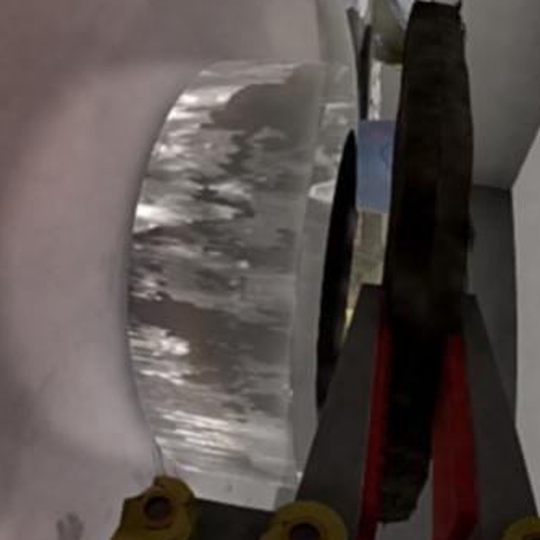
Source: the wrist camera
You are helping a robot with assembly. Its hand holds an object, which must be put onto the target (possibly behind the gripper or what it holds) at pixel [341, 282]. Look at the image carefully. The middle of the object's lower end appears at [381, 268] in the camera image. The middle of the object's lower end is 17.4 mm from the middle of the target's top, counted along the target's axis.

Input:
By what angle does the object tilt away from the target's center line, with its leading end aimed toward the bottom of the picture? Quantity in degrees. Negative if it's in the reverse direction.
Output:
0

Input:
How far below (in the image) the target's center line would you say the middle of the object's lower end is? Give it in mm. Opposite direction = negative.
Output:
-7.5

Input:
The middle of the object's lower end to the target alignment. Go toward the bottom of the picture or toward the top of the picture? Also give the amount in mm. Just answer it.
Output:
down, 7.5 mm

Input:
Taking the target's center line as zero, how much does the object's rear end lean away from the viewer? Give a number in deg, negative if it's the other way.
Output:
0

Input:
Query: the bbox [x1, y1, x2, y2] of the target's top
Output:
[317, 129, 357, 434]

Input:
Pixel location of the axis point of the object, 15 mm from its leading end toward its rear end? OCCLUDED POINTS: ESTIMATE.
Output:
[418, 272]

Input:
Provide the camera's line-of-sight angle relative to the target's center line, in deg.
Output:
85°

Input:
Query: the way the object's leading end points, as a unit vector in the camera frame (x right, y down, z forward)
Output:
[-0.99, -0.10, 0.04]

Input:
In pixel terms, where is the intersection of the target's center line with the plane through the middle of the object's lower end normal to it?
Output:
[379, 286]

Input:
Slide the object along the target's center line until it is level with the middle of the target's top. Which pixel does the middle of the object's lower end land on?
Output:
[339, 264]

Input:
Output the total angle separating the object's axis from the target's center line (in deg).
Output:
0°
